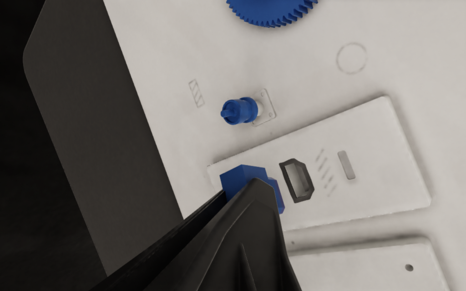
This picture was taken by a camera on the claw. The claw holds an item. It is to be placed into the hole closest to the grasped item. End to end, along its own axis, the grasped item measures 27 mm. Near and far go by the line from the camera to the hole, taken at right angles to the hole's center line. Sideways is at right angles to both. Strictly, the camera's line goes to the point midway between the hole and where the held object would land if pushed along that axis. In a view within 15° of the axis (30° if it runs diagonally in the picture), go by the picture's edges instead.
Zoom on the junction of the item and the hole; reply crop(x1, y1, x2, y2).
crop(210, 120, 320, 230)
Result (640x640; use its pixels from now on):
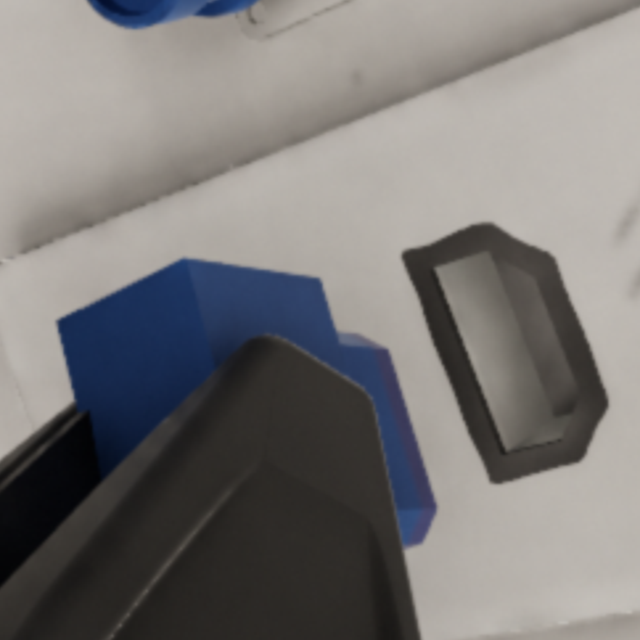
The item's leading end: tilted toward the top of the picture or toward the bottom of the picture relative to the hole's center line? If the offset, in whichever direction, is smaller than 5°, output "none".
Down
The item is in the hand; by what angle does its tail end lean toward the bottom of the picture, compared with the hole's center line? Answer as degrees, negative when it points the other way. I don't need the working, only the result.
-16
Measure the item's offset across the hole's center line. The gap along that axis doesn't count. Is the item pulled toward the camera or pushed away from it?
pulled
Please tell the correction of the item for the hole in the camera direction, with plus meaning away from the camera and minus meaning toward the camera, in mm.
+4 mm
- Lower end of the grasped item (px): (370, 444)
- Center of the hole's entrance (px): (510, 349)
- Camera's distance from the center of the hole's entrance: 17.1 cm
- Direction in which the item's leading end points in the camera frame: [0.62, 0.14, 0.77]
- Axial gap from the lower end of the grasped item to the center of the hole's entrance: 0.032 m
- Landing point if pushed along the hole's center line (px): (546, 334)
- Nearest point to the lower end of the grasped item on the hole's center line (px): (331, 459)
